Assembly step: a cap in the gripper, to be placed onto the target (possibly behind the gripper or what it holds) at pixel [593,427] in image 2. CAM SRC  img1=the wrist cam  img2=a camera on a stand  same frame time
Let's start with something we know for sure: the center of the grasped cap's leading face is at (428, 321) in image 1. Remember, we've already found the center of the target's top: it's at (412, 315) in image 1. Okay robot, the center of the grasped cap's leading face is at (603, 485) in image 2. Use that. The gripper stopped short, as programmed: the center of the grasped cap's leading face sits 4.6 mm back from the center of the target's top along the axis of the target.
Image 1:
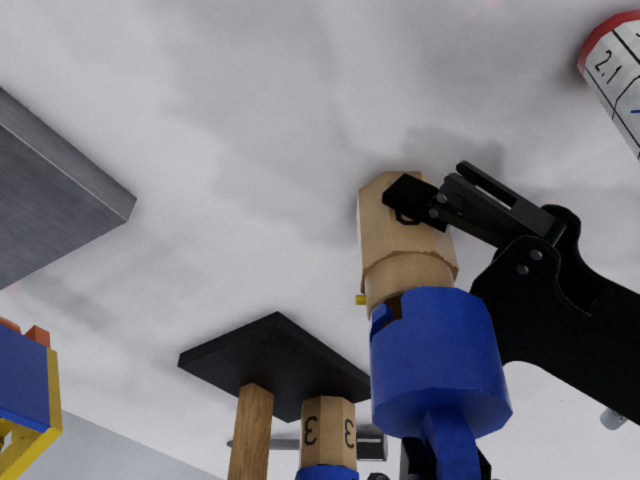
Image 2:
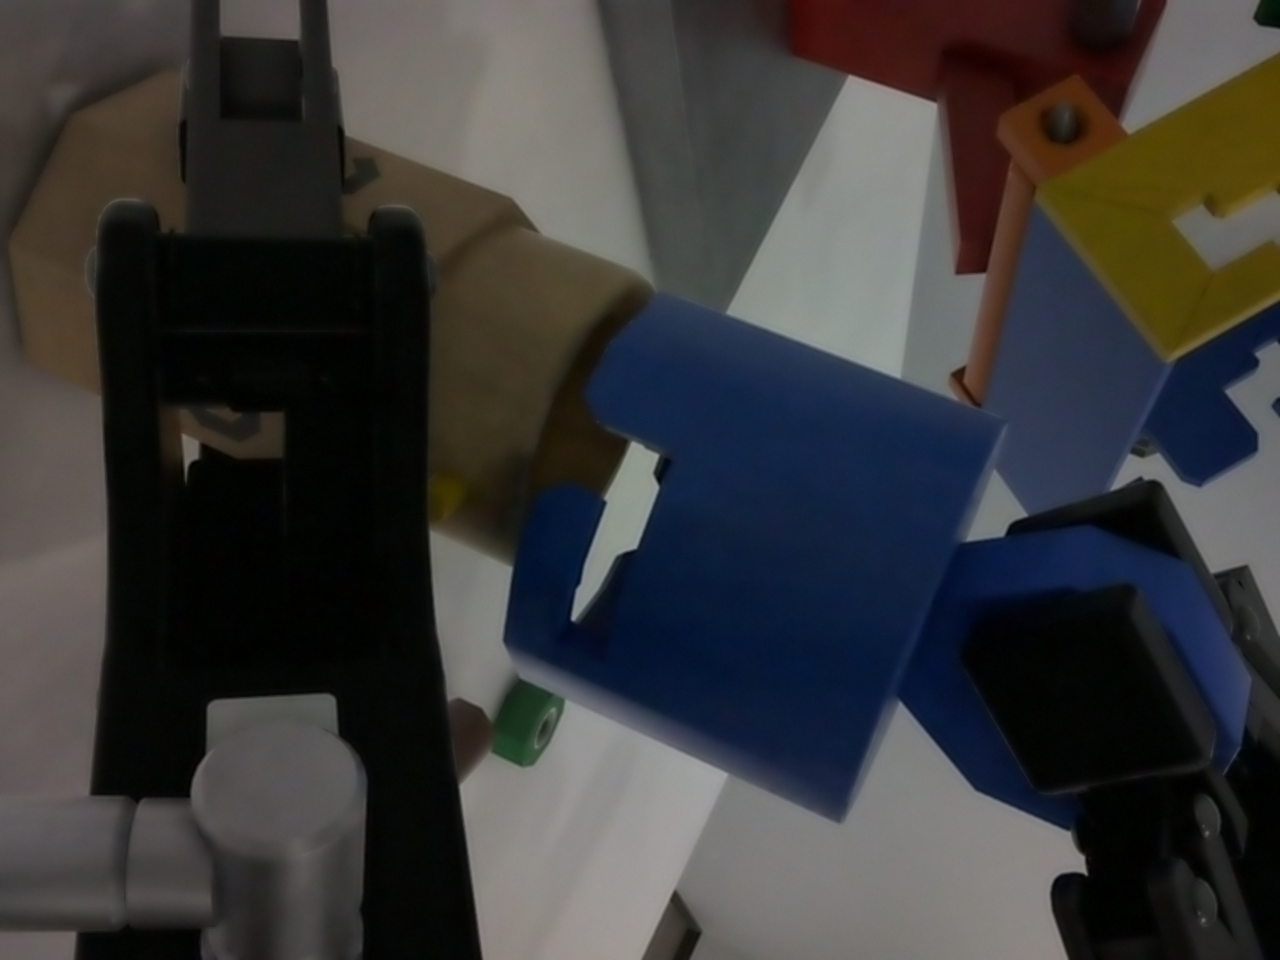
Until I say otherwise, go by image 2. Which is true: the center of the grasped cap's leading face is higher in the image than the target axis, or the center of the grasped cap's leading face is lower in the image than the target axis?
Lower

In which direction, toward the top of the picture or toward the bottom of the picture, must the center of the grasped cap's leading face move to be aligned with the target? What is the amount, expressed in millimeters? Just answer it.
Up, 5.9 mm

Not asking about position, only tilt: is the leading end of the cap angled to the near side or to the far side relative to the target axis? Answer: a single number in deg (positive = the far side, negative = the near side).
-1

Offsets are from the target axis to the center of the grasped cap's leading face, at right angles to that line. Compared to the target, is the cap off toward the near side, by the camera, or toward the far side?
Toward the near side, 2.2 mm.

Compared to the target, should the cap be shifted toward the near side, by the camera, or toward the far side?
Toward the far side, 2.2 mm.
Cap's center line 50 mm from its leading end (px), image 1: (444, 444)
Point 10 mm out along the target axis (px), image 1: (415, 336)
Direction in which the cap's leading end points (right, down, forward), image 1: [0.04, -0.74, 0.68]
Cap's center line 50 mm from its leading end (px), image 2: (1004, 651)
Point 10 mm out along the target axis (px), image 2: (667, 457)
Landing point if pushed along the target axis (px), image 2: (569, 470)
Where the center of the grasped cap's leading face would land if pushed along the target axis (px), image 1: (426, 312)

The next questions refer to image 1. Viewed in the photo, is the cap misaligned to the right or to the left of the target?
Right

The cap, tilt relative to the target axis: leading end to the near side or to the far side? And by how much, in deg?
0 deg
